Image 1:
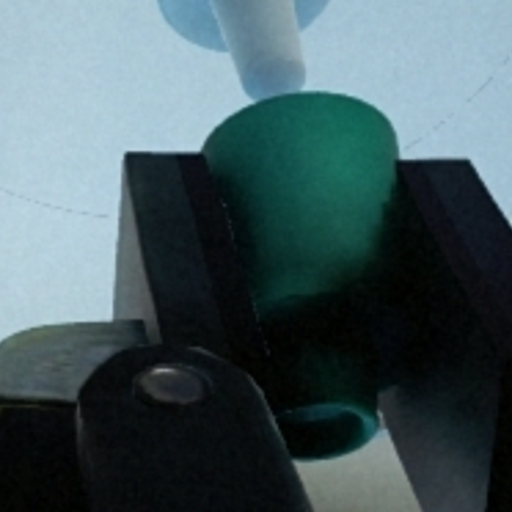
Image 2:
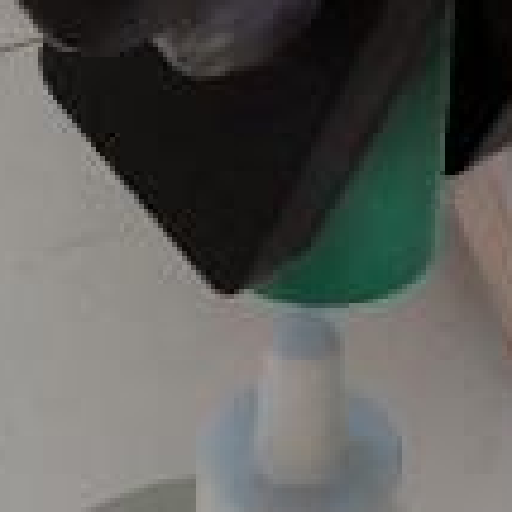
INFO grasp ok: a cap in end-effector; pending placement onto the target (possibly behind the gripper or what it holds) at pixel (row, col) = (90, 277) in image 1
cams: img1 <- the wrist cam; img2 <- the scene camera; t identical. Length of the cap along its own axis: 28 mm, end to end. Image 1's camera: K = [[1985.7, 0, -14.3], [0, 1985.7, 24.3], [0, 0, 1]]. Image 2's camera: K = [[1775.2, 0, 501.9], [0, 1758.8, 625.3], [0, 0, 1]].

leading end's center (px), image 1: (295, 147)
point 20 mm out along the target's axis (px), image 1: (324, 247)
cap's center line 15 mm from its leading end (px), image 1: (305, 295)
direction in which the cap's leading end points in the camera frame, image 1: [0.04, -0.77, 0.63]
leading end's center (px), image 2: (324, 248)
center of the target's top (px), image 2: (303, 326)
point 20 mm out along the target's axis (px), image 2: (309, 130)
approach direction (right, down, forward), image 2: [-0.11, 0.56, 0.82]
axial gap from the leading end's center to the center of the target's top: 9.3 mm
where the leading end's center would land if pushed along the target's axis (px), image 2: (320, 333)
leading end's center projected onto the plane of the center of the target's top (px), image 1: (274, 78)
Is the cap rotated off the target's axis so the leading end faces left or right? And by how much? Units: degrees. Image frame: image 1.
10° right
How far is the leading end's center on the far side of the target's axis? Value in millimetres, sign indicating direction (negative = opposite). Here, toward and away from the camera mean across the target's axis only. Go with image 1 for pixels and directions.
-1.6
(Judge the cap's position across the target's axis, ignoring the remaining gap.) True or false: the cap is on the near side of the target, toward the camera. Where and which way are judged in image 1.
True
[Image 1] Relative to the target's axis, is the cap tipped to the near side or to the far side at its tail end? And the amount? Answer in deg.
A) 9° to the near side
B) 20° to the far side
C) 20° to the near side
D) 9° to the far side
D
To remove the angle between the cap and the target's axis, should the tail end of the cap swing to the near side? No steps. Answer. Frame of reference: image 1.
yes
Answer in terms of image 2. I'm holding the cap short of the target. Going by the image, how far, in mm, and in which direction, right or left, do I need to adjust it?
1.4 mm, left
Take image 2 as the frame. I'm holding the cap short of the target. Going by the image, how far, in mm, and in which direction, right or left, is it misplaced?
1.4 mm, right
